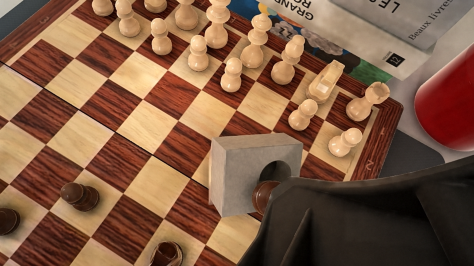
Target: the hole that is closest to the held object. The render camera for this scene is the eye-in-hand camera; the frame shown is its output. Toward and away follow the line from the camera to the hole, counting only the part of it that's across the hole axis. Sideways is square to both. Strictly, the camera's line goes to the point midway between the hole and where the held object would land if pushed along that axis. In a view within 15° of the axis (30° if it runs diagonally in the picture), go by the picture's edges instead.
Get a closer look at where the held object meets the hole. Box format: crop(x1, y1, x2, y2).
crop(210, 140, 330, 260)
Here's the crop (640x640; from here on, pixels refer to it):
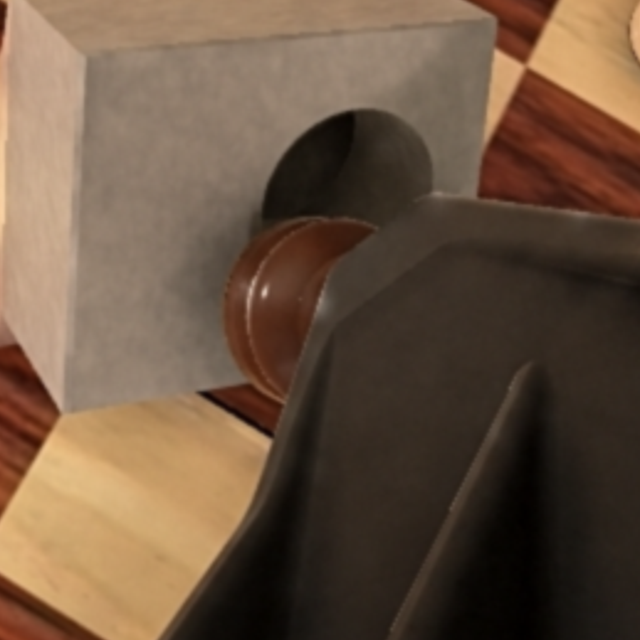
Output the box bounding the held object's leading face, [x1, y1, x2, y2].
[222, 217, 389, 405]
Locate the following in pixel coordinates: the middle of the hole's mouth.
(349, 199)
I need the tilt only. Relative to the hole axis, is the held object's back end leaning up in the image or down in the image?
Up
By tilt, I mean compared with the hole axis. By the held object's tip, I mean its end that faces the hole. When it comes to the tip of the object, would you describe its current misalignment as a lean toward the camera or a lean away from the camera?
Away
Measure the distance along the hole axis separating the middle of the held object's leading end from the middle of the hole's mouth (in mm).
6
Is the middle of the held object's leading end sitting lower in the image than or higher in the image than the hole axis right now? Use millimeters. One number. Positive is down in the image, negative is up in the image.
10
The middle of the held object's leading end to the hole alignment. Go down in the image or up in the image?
Up
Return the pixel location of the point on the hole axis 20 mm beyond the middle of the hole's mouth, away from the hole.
(462, 294)
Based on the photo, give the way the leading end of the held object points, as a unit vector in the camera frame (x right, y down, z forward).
[-0.33, 0.12, 0.93]
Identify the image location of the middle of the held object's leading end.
(307, 310)
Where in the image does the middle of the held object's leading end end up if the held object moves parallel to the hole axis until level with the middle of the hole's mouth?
(277, 279)
